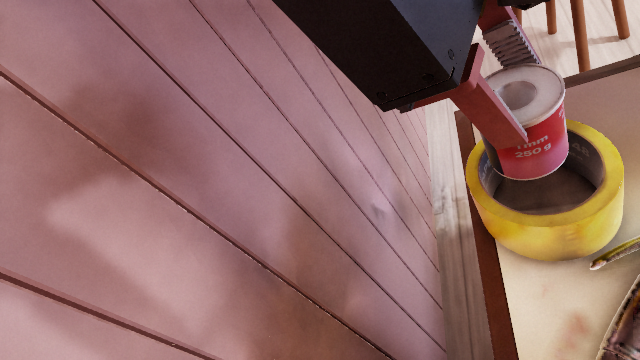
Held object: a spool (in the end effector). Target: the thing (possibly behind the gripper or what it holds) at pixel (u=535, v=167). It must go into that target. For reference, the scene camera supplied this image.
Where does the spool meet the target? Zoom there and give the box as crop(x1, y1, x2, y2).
crop(400, 60, 640, 300)
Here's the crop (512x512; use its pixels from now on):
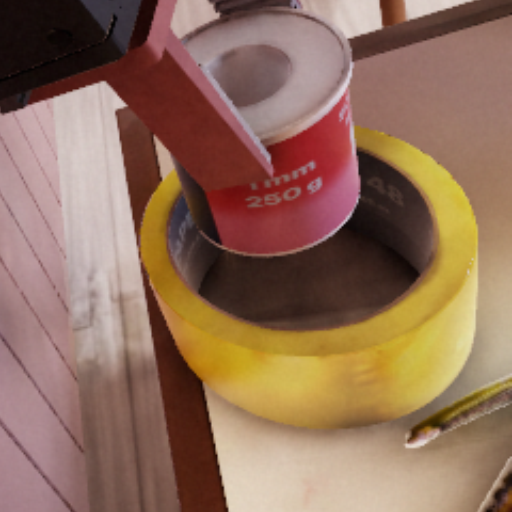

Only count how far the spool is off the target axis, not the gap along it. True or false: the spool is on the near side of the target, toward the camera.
False

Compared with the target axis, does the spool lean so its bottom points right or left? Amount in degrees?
0°

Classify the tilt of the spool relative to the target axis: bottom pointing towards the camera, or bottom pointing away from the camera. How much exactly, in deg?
1° away

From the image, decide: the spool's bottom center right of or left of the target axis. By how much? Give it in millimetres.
3.2 mm left

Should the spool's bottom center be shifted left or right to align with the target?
right
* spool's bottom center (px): [271, 194]
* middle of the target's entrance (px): [289, 229]
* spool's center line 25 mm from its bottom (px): [259, 147]
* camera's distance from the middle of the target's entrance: 32.3 cm
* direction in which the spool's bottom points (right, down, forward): [0.50, 0.56, 0.66]
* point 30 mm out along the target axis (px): [277, 171]
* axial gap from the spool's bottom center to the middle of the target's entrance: 7.4 mm
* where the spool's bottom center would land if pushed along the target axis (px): [274, 208]
